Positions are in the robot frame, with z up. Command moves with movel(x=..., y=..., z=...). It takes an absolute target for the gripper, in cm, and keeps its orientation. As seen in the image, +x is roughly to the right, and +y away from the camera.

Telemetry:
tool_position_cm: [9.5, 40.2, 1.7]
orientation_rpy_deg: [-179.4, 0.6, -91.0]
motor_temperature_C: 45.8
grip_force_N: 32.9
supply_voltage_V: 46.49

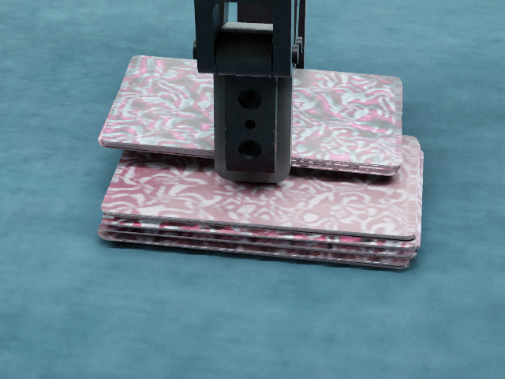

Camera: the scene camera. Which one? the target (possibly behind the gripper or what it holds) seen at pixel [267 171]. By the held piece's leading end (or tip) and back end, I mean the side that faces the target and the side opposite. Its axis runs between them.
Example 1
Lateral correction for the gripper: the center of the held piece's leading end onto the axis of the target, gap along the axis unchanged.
movel(x=10.0, y=37.7, z=1.7)
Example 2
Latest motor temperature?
45.8 C
